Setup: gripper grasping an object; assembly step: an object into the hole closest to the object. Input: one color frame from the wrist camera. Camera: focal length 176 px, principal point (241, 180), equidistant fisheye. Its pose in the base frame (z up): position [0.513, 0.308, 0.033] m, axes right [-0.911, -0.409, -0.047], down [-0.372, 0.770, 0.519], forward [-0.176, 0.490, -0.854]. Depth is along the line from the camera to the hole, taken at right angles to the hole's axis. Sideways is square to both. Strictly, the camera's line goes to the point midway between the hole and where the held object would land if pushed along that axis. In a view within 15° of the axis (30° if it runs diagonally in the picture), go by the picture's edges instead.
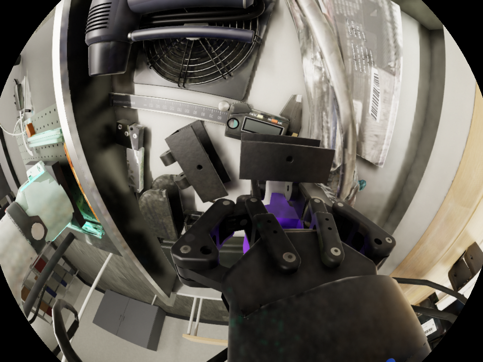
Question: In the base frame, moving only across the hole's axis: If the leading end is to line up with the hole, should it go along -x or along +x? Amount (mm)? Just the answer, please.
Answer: -x, 13.1 mm

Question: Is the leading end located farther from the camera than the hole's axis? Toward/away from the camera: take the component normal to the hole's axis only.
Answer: yes

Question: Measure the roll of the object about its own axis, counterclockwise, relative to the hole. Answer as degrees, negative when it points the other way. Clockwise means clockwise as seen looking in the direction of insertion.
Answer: 2

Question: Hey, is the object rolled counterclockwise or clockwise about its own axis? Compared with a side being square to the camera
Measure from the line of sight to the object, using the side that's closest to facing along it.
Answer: counterclockwise

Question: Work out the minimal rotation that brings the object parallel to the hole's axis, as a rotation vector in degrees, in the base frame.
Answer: [-4, -1, -3]

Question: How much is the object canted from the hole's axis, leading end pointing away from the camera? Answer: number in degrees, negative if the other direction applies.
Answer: -3

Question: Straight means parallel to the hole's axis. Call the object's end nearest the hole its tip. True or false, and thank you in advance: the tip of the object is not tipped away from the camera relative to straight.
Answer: True

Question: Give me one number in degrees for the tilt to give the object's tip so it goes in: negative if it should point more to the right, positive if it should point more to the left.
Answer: +4°

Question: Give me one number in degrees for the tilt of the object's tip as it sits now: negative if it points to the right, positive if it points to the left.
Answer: -4°

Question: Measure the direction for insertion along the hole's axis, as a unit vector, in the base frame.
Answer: [-0.31, 0.95, 0.00]

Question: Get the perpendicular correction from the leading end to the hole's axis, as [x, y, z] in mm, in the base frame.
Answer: [-13.1, -4.3, 14.4]
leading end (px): (274, 198)
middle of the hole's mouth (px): (284, 226)
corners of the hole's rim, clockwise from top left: (264, 216), (299, 219), (304, 237), (266, 235)
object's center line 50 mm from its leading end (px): (282, 148)
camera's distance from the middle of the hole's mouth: 17.7 cm
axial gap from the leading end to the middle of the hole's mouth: 22.5 mm
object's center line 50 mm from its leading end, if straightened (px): (285, 150)
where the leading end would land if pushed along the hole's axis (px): (269, 215)
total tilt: 5 deg
